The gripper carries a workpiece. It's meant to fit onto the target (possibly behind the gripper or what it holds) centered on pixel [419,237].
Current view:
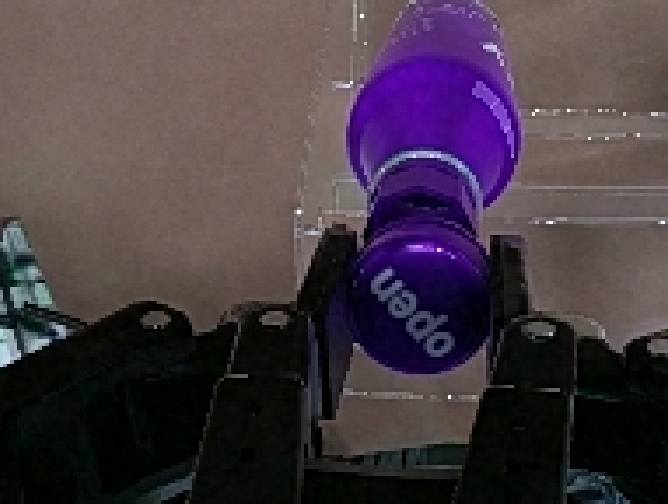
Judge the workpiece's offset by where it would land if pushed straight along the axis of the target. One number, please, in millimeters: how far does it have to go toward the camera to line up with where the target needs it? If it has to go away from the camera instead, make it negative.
+7.4 mm
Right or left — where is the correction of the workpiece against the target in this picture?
Left
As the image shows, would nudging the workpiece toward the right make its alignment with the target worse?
Yes
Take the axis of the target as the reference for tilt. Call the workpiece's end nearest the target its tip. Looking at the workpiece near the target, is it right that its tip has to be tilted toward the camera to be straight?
Yes
